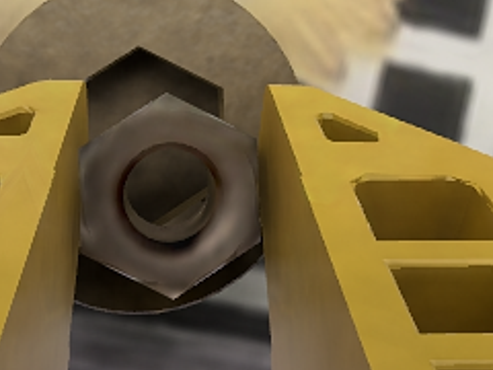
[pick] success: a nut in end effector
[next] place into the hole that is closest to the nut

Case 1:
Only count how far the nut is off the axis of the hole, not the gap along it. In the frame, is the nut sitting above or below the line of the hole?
Below
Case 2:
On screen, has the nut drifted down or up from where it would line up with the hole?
Down
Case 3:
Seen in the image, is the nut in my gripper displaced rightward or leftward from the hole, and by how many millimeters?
Rightward, 3 mm
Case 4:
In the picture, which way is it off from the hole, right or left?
right
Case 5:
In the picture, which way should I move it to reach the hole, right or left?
left
